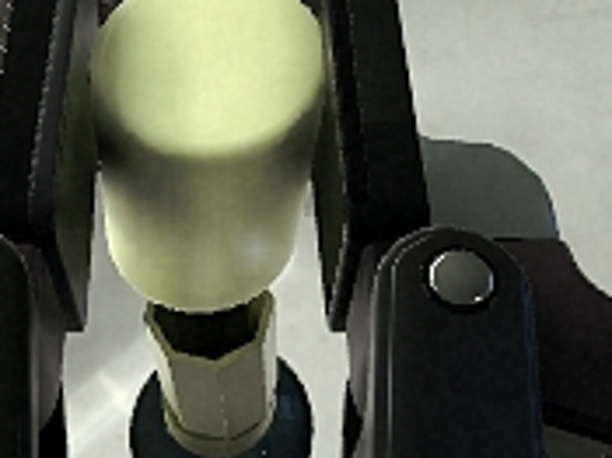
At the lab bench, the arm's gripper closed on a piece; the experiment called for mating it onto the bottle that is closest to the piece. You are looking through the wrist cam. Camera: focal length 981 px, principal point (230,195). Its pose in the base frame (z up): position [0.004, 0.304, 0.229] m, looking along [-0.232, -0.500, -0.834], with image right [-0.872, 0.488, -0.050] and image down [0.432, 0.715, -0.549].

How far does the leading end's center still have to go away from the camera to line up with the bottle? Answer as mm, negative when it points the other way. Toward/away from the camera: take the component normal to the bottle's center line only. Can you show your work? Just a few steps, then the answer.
Leading end at (203,228), bottle at (209,308)
Gap along the axis ≈ 27.9 mm
Pushed straight on, it lands at (216,323)
Its miss has a component of 15.5 px closer to the camera
Scale that way ≈ 5.8 px/mm
Offset = 15.5 / 5.8 = 2.7 mm
Answer: 2.7
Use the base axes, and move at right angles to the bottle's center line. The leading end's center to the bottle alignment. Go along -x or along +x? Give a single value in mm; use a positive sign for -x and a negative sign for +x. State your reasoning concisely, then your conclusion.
Move right ≈ -0.7 mm, along [-0.93, 0.36, 0.00]
Move farther from the camera ≈ 2.7 mm, along [-0.36, -0.93, 0.00]
x: -0.7 × -0.93 + 2.7 × -0.36 = -0.3 mm
Answer: 0.3
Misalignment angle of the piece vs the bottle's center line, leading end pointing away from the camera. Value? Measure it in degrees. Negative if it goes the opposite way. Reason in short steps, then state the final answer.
If it were straight, the piece would be seen about 32° from end-on
It's seen about 30° from end-on
Its back end leans 32 - 30 = 2° closer to the camera, so its leading end points farther from the camera
Answer: 2
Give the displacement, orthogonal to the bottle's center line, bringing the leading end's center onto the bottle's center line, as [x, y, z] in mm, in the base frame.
[-0.3, -2.8, 0.0]
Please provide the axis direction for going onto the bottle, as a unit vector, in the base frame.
[0.00, 0.00, -1.00]
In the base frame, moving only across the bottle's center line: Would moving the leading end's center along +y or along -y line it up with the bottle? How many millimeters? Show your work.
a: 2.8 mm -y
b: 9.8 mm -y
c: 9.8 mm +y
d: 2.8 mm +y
Move right ≈ -0.7 mm, along [-0.93, 0.36, 0.00]
Move farther from the camera ≈ 2.7 mm, along [-0.36, -0.93, 0.00]
y: -0.7 × 0.36 + 2.7 × -0.93 = -2.8 mm
Answer: a
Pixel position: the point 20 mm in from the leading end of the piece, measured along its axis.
(202,142)
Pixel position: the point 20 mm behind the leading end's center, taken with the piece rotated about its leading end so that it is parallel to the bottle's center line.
(190,137)
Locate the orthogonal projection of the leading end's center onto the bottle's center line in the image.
(195,212)
